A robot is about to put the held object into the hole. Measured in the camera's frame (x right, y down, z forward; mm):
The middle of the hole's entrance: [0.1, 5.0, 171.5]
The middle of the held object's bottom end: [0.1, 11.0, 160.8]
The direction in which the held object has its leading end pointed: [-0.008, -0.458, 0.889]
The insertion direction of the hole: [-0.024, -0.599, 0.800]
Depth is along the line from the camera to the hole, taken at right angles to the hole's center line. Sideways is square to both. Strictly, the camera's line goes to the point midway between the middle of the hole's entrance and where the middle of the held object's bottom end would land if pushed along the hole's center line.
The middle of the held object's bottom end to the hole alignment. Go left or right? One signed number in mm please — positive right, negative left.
0.3
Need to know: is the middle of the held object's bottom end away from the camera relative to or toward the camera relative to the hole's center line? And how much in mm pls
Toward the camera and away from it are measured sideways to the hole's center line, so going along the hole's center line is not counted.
1.7 mm toward
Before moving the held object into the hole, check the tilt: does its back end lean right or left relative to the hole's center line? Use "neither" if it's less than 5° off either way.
neither
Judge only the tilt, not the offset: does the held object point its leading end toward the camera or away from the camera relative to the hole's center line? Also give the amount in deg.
10° away
